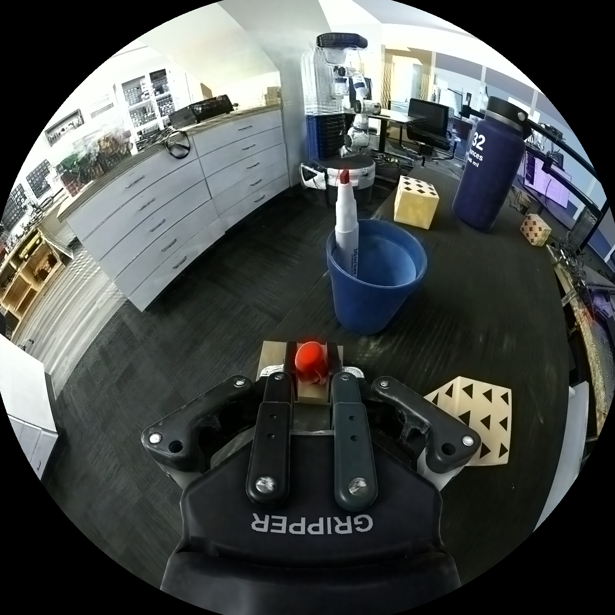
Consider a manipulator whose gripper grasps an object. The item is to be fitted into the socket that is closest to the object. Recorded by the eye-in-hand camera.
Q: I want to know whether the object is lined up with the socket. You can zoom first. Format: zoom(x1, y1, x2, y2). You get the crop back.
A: zoom(250, 310, 360, 420)
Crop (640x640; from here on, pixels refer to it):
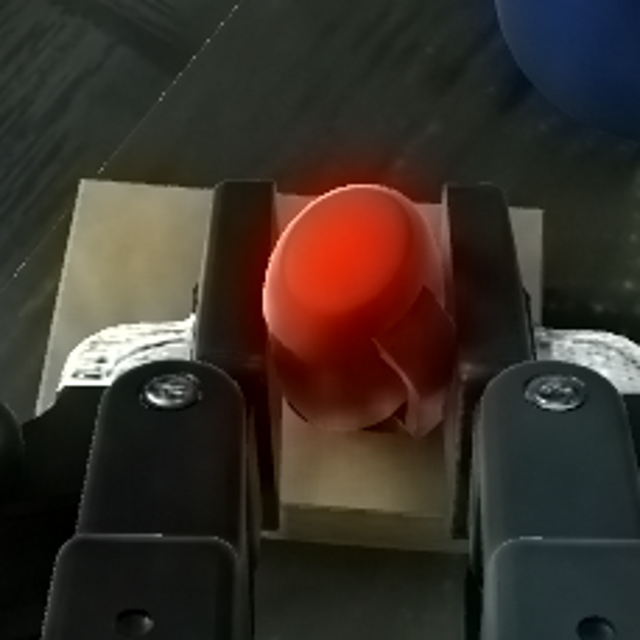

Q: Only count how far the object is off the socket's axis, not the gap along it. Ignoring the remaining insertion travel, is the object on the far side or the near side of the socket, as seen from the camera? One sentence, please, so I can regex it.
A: It is on the near side.

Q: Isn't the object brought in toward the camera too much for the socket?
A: Yes

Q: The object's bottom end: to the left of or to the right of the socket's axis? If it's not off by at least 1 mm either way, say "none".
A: none

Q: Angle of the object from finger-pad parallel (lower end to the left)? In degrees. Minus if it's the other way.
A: -2.6

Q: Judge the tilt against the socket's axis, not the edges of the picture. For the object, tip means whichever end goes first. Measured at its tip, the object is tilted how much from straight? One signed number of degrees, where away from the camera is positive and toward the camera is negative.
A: +6.0°

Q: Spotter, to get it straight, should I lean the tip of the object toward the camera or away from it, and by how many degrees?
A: Toward the camera, 6.0°
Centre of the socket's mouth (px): [370, 356]
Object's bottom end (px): [372, 365]
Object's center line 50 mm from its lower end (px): [359, 260]
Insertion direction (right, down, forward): [0.06, 0.55, 0.83]
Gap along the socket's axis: 2.6 mm
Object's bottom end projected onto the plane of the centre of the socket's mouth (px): [373, 371]
